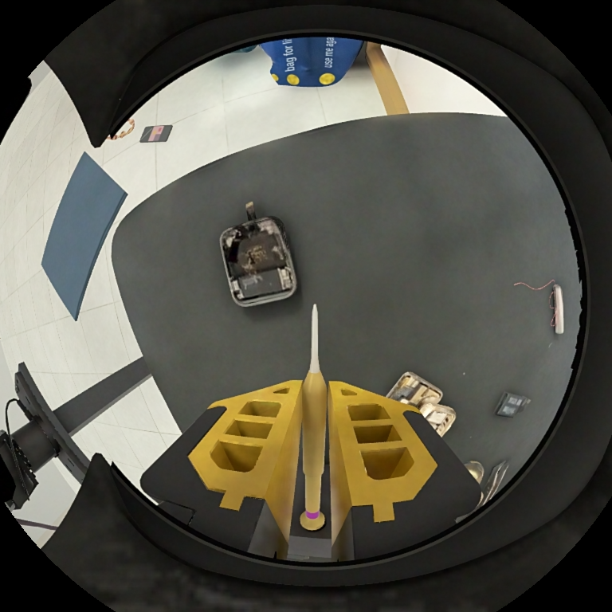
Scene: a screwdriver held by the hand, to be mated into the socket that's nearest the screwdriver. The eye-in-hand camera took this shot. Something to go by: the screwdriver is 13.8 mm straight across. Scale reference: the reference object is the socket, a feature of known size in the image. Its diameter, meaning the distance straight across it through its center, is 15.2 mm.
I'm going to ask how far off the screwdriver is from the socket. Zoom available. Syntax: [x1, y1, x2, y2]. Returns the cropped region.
[260, 480, 360, 580]
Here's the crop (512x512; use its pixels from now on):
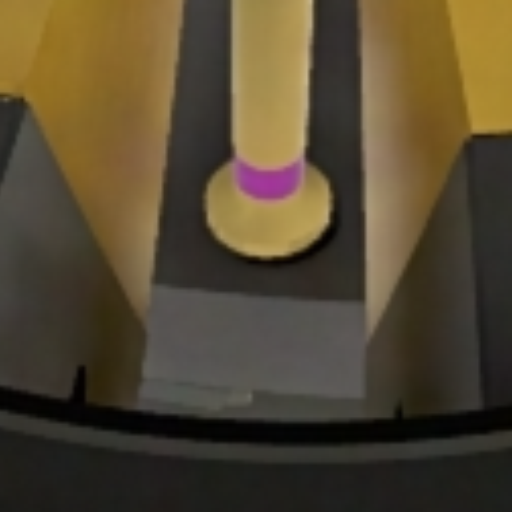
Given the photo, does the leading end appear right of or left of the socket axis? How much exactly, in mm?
Left, 1.1 mm
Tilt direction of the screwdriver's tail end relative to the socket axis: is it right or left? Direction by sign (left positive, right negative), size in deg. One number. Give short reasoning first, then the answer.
Leading end at x=267, y=213
30 mm back along its center line: x=271, y=71
If it were straight, that would be at x=223, y=76
The difference has a component of 47.5 px right
At about 9.99 px/mm, that's 47.5 / 9.99 = 4.8 mm
Its tail end leans asin(4.8 / 30) = 9° that way, so its leading end points left
=> -9
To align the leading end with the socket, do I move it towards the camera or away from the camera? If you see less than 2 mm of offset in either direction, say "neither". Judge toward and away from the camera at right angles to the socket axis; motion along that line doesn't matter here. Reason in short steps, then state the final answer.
Leading end at x=267, y=213, socket at x=278, y=216
Gap along the axis ≈ 7.4 mm
Pushed straight in, it lands at x=277, y=241
Its miss has a component of 24.0 px towards the camera
Scale that way ≈ 6.43 px/mm
Offset = 24.0 / 6.43 = 3.7 mm
=> Away
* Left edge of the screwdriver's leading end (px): x=207, y=224
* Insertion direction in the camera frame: [0.16, 0.97, 0.17]
